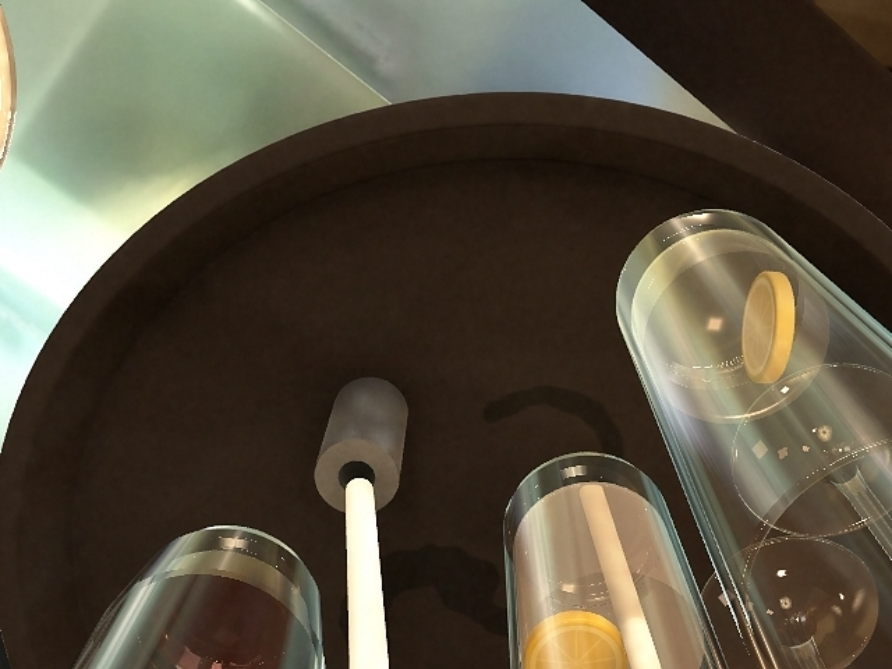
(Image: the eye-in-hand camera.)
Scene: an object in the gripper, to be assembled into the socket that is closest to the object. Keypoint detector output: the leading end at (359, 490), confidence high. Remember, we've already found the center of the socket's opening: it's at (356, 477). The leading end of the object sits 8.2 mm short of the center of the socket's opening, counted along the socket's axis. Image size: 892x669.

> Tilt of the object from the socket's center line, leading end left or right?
Left

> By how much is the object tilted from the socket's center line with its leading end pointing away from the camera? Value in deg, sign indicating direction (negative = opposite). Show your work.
If it were straight, the object would be seen about 29° from end-on
It's seen about 24° from end-on
Its tail end leans 29 - 24 = 5° closer to the camera, so its leading end points farther from the camera
So: 5

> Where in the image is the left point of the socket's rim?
(338, 473)

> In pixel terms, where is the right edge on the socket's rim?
(375, 481)

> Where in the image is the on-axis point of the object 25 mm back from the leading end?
(361, 528)

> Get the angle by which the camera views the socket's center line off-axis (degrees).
28

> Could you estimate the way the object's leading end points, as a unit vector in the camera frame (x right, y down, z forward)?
[-0.10, -0.26, 0.96]

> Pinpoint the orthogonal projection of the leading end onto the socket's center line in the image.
(353, 490)

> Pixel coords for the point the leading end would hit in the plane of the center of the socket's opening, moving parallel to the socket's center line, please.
(362, 477)
